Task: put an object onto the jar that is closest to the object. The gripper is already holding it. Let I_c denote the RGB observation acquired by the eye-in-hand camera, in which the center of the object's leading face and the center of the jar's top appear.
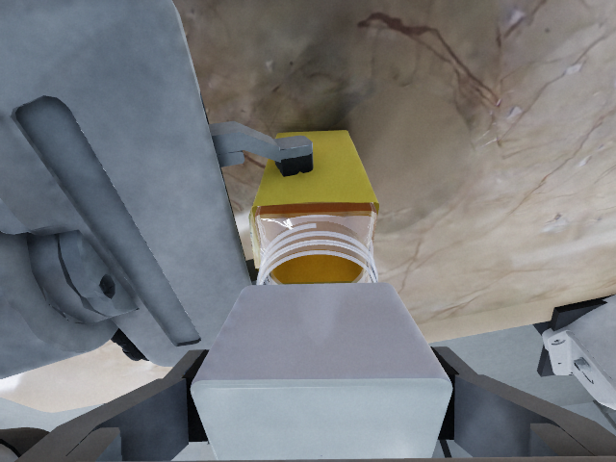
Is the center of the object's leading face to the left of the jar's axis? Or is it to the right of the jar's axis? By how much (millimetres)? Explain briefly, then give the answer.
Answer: Leading end at (318,339), jar at (318,295)
Gap along the axis ≈ 15.1 mm
Pushed straight on, it lands at (317,305)
Its miss has a component of 0.9 px to the left
Scale that way ≈ 2.43 px/mm
Offset = 0.9 / 2.43 = 0.4 mm
Answer: 0.4 mm left

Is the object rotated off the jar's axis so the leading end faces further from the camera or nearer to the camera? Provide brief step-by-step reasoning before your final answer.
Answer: If it were straight, the object would be seen about 61° from end-on
It's seen about 48° from end-on
Its rear end leans 61 - 48 = 13° nearer to the camera, so its leading end points further from the camera
Answer: further

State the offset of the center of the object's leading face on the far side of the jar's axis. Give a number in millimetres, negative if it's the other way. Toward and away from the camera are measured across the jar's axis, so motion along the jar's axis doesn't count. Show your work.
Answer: Leading end at (318,339), jar at (318,295)
Gap along the axis ≈ 15.1 mm
Pushed straight on, it lands at (317,305)
Its miss has a component of 9.5 px further from the camera
Scale that way ≈ 1.52 px/mm
Offset = 9.5 / 1.52 = 6.2 mm
Answer: +6.2
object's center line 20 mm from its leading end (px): (320,394)
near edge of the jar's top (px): (316,251)
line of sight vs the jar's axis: 52°
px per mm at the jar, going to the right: 2.5
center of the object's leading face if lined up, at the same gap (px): (319,330)
